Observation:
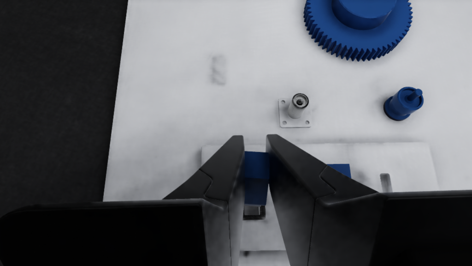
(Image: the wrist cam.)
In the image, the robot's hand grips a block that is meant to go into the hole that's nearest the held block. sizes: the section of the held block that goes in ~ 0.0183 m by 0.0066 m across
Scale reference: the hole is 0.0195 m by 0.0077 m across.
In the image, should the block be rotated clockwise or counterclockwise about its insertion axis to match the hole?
counterclockwise
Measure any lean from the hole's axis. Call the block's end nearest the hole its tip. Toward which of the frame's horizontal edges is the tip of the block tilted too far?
Toward the bottom edge
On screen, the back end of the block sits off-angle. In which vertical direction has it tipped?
Up
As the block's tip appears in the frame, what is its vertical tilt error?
Tip tilted down
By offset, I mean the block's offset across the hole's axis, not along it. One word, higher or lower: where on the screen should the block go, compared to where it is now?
lower
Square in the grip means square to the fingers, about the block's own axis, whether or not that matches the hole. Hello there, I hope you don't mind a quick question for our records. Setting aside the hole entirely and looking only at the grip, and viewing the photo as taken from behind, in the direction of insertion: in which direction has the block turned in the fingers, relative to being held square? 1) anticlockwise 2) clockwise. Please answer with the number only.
2
